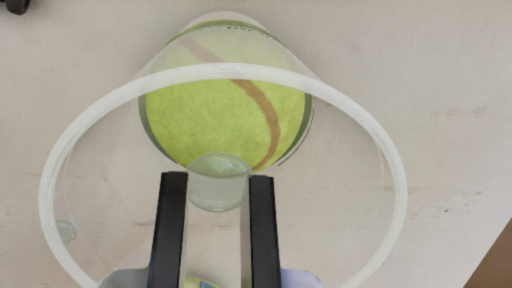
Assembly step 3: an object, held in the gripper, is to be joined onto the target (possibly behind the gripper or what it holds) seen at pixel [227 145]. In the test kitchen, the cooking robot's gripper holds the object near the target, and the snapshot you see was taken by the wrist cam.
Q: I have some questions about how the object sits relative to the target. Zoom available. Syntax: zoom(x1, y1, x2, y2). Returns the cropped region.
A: zoom(130, 60, 300, 230)
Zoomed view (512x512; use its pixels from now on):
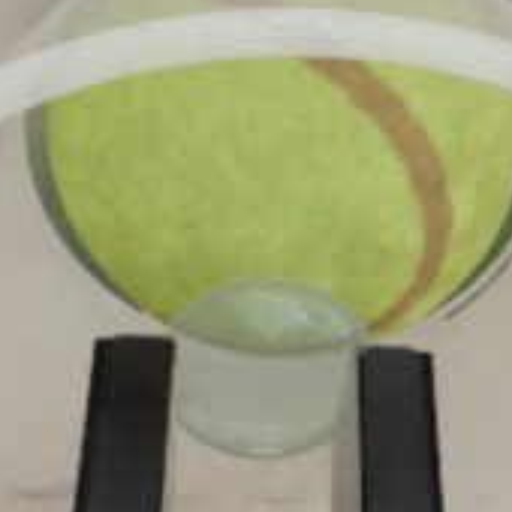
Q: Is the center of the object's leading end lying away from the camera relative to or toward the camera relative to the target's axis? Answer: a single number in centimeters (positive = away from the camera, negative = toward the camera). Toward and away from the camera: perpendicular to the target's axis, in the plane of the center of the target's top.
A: -0.5
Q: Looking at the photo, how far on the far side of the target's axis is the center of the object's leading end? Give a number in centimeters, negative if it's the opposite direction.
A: -0.5
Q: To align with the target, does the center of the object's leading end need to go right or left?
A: Right
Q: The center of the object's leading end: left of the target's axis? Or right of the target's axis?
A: Left
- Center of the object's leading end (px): (267, 351)
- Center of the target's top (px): (294, 258)
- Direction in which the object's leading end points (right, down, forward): [-0.08, -0.57, 0.82]
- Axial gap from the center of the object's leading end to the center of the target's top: 2.2 cm
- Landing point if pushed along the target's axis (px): (266, 225)
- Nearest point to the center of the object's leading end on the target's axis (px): (298, 387)
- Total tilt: 1°
